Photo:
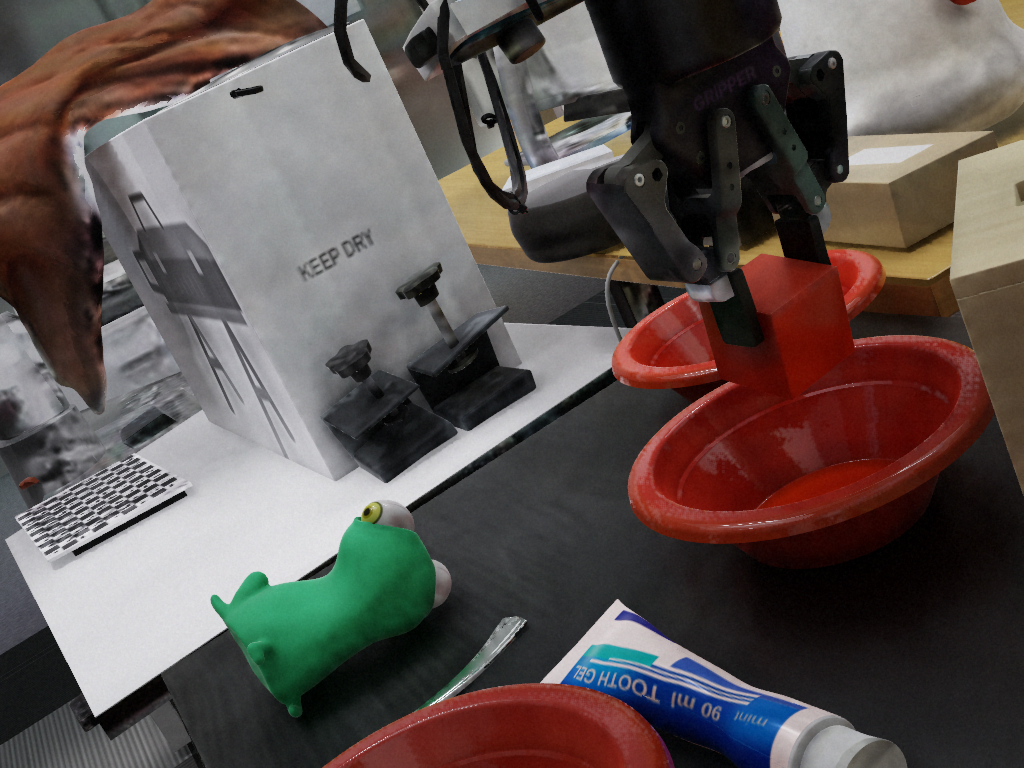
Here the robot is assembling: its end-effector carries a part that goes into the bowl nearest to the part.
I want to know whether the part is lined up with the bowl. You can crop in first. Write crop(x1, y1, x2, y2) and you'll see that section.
crop(474, 218, 1024, 768)
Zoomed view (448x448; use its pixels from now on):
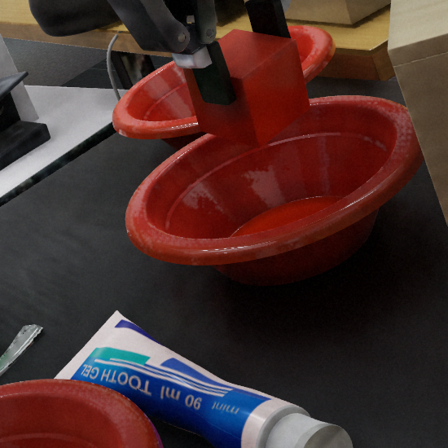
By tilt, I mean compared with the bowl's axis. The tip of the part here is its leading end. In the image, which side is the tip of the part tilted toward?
Left
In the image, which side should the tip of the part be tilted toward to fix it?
Right
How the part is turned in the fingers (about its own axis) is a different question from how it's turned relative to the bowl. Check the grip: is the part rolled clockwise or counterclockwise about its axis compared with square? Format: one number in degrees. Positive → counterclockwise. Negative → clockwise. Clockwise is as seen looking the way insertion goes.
-1
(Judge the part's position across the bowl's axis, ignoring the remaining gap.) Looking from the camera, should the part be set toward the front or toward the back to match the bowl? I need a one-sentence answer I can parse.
It should be set toward the front.
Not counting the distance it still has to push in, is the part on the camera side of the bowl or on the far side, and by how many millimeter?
On the far side, 18.8 mm.
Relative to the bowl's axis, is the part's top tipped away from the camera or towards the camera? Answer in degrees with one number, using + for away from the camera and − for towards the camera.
-9
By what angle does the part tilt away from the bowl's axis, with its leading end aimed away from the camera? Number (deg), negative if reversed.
+9
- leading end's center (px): (254, 120)
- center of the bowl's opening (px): (265, 166)
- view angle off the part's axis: 59°
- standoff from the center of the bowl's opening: 21.9 mm
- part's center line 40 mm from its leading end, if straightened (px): (230, 59)
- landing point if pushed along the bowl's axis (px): (267, 152)
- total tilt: 11°
